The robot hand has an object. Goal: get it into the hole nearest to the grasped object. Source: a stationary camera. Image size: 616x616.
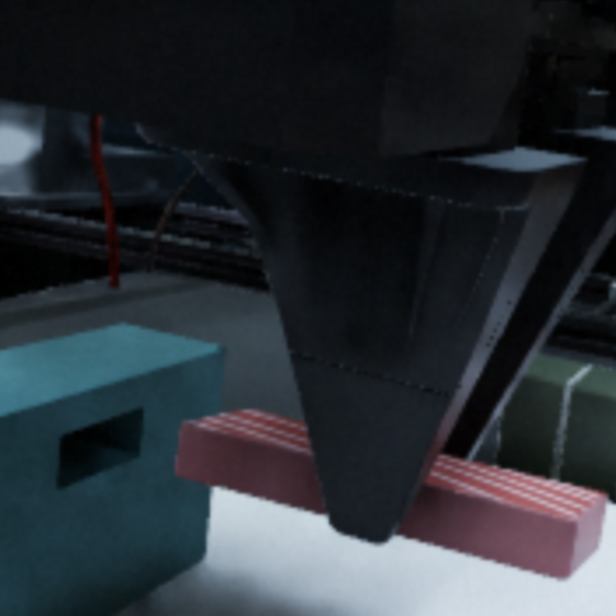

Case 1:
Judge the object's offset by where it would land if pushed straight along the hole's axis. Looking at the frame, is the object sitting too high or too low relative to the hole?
Too high
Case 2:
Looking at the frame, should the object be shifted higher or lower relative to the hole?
Lower
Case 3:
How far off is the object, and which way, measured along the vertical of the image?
6.6 mm toward the top
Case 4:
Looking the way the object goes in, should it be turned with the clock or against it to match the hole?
Against it
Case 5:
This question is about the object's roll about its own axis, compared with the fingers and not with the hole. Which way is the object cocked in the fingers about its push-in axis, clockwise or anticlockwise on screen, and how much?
clockwise, 10°
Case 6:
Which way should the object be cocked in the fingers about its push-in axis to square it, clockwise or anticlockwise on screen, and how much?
anticlockwise, 10°
